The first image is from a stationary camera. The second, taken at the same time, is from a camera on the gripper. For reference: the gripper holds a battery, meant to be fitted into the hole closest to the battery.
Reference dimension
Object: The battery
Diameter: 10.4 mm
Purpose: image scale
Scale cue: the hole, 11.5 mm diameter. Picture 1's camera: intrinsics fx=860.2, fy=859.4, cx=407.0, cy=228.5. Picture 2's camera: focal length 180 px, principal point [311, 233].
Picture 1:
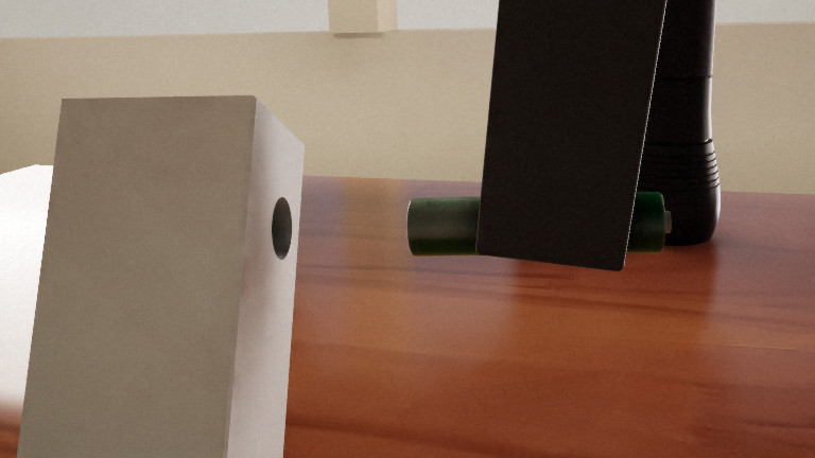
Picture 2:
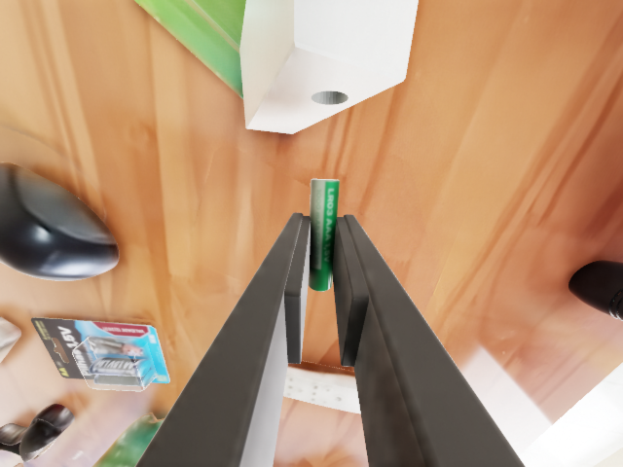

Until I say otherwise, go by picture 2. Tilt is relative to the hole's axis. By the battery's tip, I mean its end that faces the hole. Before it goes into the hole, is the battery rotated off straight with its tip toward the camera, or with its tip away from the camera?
It's rotated with its tip away from the camera.
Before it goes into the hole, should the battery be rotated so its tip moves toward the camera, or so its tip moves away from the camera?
It should be rotated so its tip moves toward the camera.
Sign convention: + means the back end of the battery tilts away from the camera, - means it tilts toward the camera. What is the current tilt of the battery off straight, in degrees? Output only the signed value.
-2
